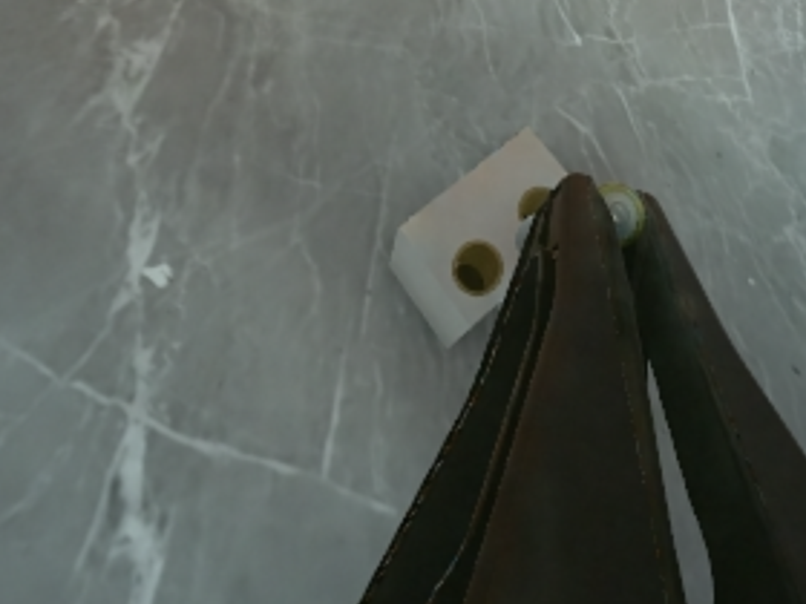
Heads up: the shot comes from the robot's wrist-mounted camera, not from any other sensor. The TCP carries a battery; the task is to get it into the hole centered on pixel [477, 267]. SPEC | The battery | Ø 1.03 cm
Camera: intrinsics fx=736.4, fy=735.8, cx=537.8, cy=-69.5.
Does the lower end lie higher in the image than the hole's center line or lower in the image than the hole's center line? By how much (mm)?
0 mm
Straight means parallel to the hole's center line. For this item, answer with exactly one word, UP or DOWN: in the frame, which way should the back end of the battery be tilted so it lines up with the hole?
UP
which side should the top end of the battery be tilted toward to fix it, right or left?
left
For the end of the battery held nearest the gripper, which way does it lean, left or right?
right
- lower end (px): (537, 241)
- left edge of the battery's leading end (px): (514, 239)
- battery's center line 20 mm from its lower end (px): (569, 230)
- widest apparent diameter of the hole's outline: 48 px
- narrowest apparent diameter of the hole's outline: 43 px
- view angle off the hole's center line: 13 degrees
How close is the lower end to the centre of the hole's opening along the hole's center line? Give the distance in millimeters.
Hard to tell when looking along the axis: probably 28 to 49 mm. A side view would settle it.
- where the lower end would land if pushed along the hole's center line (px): (509, 270)
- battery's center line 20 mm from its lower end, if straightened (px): (558, 218)
